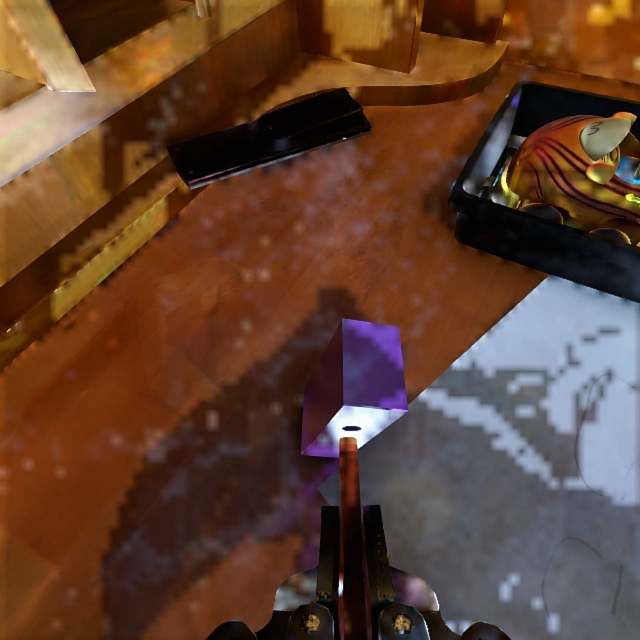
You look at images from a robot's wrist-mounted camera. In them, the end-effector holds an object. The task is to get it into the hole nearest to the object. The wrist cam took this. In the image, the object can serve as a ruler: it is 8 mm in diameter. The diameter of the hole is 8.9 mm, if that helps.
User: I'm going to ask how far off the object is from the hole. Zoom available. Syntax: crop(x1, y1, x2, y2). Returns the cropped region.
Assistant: crop(310, 400, 430, 520)
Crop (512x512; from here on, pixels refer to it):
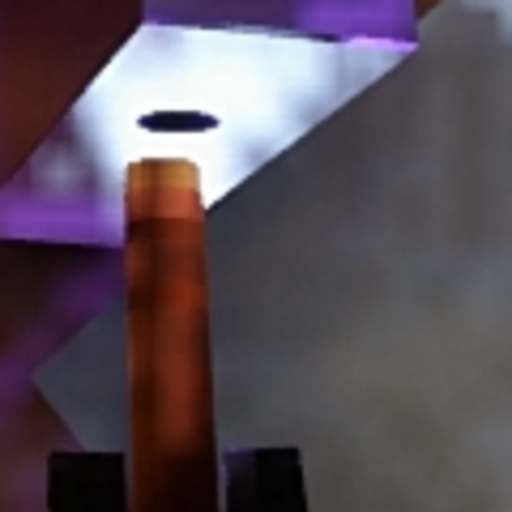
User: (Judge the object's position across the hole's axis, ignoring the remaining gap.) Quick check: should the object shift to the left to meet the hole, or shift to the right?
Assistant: It should shift to the right.
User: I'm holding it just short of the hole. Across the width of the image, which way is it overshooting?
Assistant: To the left.
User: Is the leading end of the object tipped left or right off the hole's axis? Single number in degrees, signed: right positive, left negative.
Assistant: -1.0
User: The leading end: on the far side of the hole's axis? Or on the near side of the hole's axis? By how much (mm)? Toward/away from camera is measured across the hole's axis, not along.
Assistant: Near side, 1 mm
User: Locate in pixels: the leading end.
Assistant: (162, 165)
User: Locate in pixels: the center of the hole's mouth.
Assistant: (177, 122)
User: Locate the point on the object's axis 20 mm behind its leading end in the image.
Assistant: (170, 380)
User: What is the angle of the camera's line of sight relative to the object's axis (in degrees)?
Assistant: 75.9°
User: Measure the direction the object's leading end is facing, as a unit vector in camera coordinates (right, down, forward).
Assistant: [0.00, -0.85, 0.53]
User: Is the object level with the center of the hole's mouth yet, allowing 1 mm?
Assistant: No
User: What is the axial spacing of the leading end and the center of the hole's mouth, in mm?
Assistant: 5 mm
